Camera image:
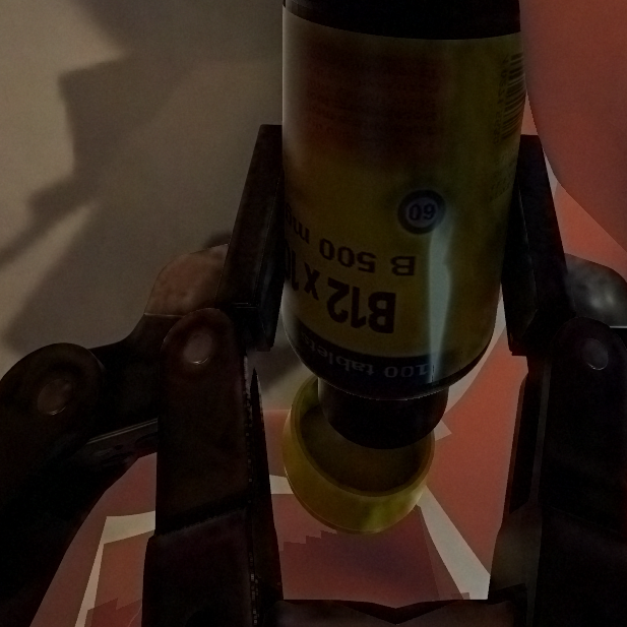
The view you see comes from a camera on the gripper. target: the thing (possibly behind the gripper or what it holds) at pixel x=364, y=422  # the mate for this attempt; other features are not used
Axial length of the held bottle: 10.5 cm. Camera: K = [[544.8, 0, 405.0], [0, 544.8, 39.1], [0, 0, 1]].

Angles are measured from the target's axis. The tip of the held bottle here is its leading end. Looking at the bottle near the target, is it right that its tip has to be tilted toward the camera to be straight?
Yes
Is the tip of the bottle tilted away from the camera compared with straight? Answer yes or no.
yes
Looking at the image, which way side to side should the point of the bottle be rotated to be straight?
Left
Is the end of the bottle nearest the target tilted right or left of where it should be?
right
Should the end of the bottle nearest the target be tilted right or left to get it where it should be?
left
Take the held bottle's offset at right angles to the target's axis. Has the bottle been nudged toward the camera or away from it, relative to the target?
Toward it
